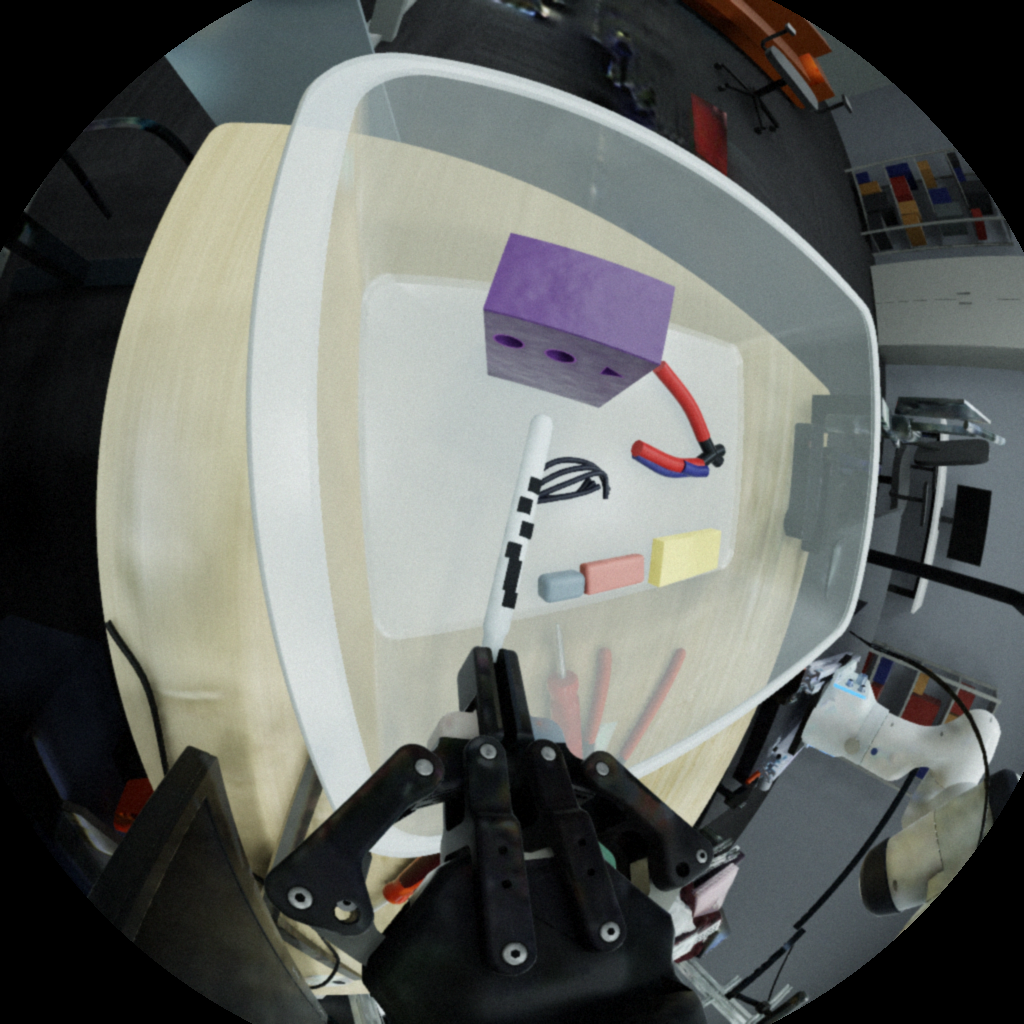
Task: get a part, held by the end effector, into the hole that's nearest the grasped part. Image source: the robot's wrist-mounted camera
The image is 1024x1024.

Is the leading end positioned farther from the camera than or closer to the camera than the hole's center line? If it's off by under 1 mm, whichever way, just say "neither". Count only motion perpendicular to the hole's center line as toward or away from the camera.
farther
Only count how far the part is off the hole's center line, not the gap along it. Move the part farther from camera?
No
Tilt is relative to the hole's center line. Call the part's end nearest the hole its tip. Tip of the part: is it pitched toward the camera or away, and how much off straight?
Away, 18°
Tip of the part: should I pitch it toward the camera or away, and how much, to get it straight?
Toward, 18°
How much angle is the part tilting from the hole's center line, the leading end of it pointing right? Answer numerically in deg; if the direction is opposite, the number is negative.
-3
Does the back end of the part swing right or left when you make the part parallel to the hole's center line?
left
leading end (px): (542,419)
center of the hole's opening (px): (560,356)
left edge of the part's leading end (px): (532,416)
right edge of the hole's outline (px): (574,360)
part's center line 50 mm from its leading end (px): (517,531)
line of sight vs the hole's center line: 70°
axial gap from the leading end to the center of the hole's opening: 29.1 mm
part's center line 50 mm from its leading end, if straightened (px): (510,531)
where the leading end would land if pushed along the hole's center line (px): (559,358)
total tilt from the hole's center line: 18°
